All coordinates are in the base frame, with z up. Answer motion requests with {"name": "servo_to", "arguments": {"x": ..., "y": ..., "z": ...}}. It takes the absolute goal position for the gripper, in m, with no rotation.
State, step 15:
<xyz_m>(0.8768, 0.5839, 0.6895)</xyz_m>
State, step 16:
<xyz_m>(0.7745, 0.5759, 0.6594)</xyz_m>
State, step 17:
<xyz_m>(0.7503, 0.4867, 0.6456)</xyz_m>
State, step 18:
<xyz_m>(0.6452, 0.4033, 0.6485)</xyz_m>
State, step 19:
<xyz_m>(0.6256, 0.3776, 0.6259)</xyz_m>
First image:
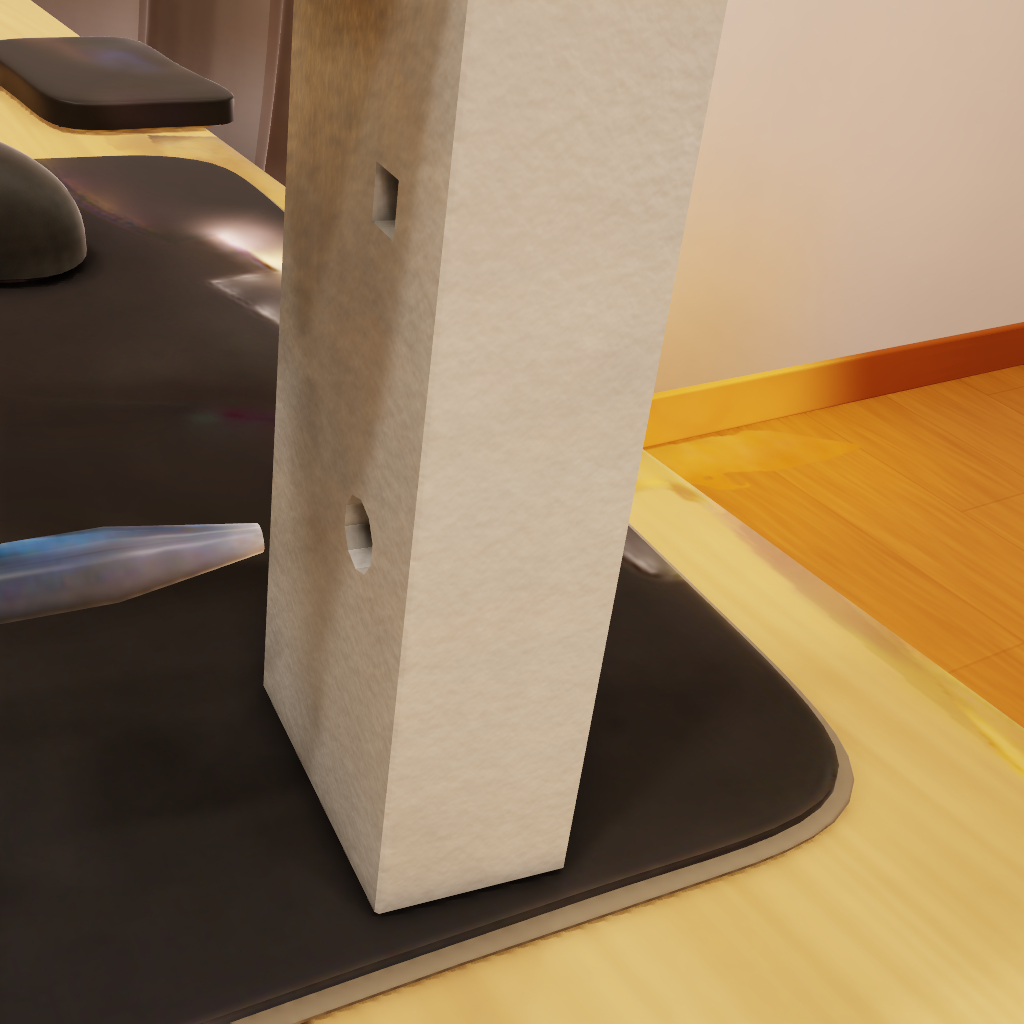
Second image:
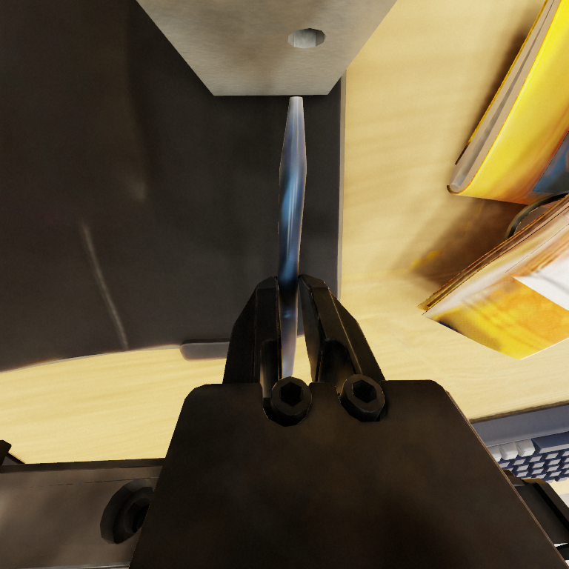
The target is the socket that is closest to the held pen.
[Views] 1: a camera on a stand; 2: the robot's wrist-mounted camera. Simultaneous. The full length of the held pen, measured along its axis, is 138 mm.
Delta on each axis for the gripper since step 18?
(-0.0196, -0.0257, -0.0226)

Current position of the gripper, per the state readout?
(0.6256, 0.3776, 0.6259)

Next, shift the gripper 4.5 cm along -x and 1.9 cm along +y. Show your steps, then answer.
Now at (0.6256, 0.3776, 0.6259)
Move by (-0.0450, 0.0190, 0.0000)
x: 0.6256 - 0.0450 = 0.5806
y: 0.3776 + 0.0190 = 0.3966
z: 0.6259 + 0.0000 = 0.6259
=> {"name": "servo_to", "arguments": {"x": 0.5806, "y": 0.3966, "z": 0.6259}}
